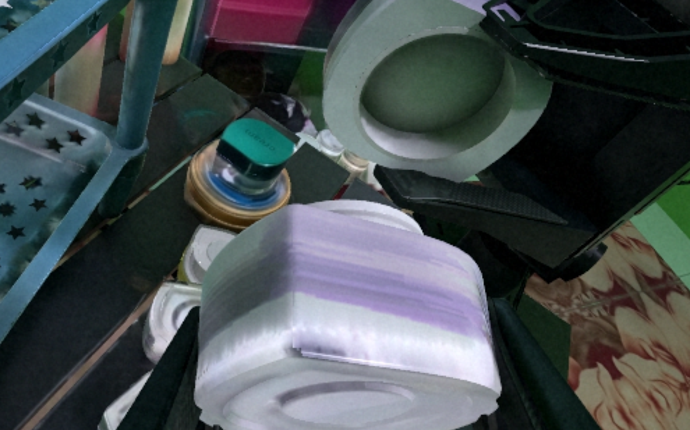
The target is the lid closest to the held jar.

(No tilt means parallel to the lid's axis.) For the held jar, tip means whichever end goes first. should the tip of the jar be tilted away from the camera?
yes
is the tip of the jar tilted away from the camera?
no
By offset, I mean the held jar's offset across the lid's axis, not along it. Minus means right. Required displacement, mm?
-26.2 mm
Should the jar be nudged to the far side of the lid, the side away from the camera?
No
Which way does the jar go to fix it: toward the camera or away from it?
Toward the camera, 4.8 mm.
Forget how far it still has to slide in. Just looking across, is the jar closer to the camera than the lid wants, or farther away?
farther away
